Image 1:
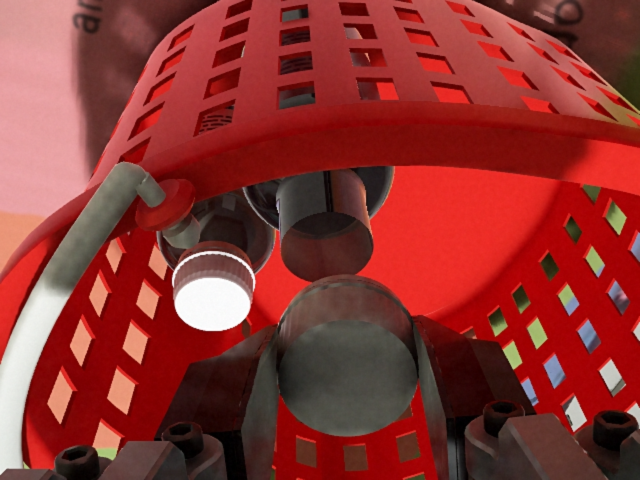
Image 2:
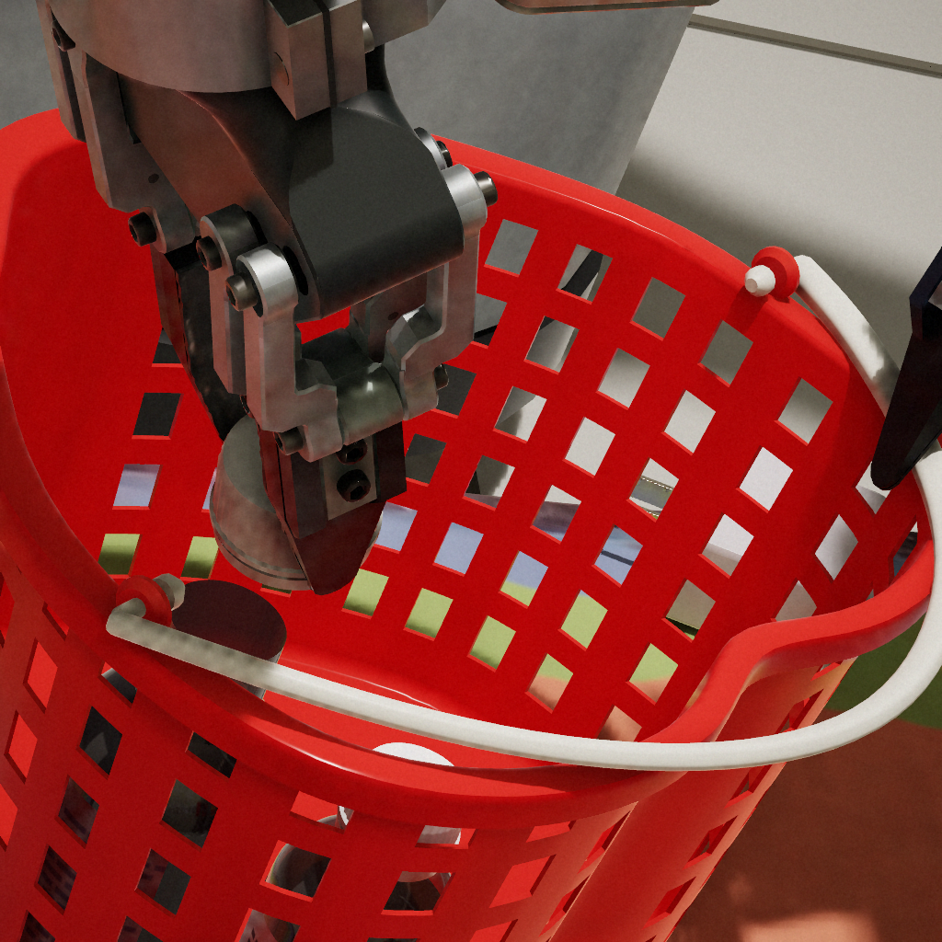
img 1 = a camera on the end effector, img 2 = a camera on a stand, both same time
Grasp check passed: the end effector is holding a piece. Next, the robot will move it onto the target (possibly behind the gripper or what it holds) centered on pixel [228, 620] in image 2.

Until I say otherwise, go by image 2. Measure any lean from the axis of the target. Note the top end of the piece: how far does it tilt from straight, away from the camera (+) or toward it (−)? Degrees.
-13°

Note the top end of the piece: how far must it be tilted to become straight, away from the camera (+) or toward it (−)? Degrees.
13°

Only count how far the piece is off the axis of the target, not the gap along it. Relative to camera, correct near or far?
Near

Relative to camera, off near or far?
Far

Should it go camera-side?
Yes.

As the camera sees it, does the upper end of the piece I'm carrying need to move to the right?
Yes

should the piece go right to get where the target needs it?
no
